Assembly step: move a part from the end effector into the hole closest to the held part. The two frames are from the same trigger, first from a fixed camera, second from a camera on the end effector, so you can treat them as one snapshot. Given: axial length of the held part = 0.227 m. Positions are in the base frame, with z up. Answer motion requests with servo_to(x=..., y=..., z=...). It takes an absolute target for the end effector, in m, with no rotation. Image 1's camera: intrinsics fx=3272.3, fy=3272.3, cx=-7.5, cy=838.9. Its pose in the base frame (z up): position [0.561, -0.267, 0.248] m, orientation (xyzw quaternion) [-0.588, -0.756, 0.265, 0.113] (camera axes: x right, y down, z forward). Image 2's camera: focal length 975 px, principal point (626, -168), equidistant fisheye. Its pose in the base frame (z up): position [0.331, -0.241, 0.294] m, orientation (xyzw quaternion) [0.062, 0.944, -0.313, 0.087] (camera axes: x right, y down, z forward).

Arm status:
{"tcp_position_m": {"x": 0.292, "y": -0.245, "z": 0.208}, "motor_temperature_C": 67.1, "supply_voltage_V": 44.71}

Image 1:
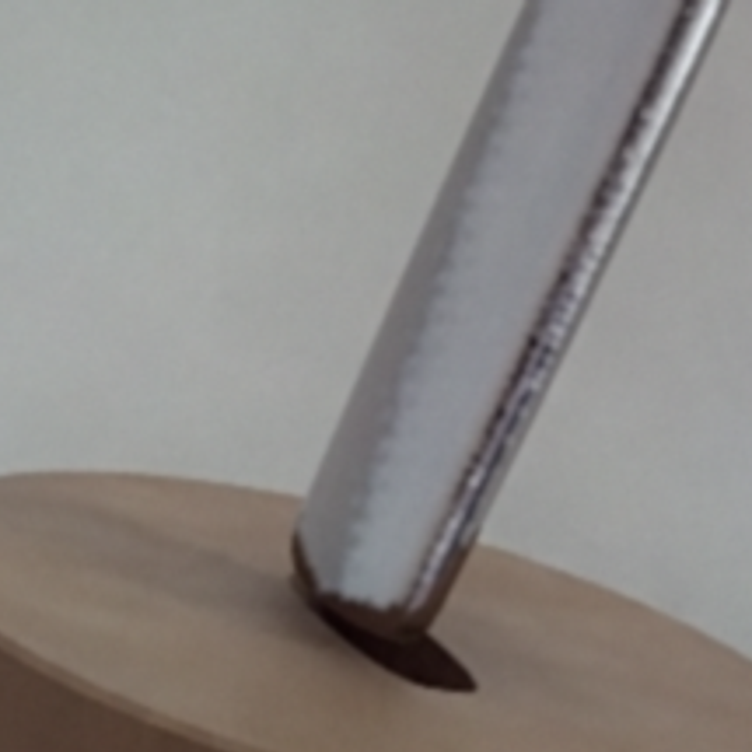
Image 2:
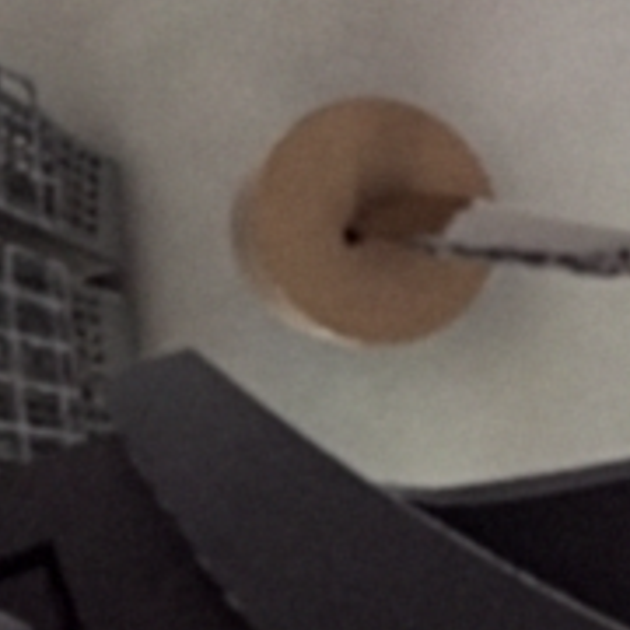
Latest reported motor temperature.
67.1 C
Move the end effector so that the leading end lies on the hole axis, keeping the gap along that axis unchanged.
servo_to(x=0.291, y=-0.243, z=0.206)
